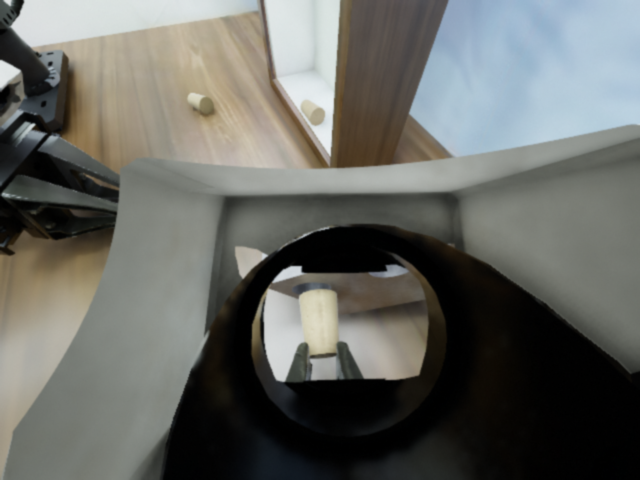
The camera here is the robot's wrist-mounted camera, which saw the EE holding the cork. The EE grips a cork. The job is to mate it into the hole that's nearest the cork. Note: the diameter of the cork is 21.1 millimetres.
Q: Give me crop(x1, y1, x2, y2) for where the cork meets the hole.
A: crop(270, 240, 400, 370)
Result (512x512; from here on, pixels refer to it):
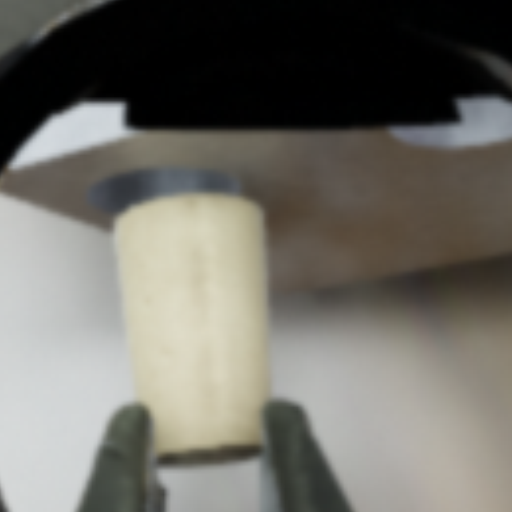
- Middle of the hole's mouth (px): (163, 193)
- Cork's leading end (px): (188, 220)
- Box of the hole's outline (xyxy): [85, 167, 241, 217]
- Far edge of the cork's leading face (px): (189, 245)
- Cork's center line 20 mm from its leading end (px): (201, 369)
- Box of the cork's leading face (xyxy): [114, 192, 263, 246]
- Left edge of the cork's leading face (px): (113, 227)
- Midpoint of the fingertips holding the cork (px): (206, 436)
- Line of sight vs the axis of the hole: 72°
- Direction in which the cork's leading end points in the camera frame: [-0.08, -0.84, 0.54]
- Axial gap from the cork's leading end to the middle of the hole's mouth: 3.5 mm
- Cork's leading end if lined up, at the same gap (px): (164, 218)
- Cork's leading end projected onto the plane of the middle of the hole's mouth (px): (187, 196)

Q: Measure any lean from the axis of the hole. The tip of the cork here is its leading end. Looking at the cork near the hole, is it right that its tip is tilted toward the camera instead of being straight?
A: No

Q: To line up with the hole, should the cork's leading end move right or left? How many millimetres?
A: 3.4 mm left
